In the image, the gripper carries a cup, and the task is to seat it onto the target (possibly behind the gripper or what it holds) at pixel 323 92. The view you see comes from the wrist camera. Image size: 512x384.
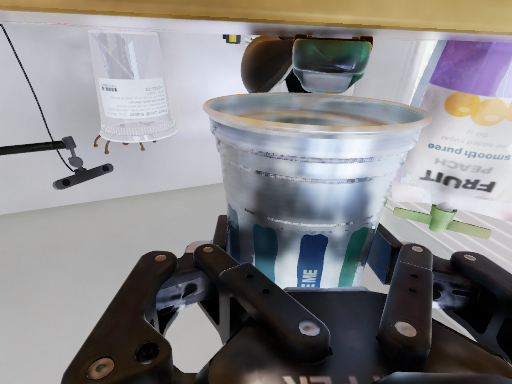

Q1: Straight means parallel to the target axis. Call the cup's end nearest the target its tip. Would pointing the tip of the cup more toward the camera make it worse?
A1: No
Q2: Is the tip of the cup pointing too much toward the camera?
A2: No
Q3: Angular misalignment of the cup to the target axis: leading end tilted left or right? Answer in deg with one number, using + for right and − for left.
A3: -1.2
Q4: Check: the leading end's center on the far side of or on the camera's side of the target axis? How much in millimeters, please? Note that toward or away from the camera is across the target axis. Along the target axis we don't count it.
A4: Unclear from this view: somewhere between 7.0 mm to the camera's side and 5.0 mm to the far side. A closer look or another angle would help.
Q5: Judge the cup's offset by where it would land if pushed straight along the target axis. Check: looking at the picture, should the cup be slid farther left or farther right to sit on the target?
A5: Farther right
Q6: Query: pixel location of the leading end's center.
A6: (310, 103)
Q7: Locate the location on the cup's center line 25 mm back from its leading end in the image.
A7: (304, 156)
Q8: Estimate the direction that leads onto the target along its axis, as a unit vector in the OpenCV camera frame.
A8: [0.03, -0.87, -0.49]
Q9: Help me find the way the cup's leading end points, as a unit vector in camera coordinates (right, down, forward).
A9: [0.03, -0.90, -0.43]
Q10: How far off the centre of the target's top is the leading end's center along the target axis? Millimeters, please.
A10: 5.4 mm
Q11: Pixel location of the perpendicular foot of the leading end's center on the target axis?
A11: (321, 105)
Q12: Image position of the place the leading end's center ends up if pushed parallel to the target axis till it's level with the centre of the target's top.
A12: (312, 90)
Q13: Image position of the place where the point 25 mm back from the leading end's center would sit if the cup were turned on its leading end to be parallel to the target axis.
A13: (304, 155)
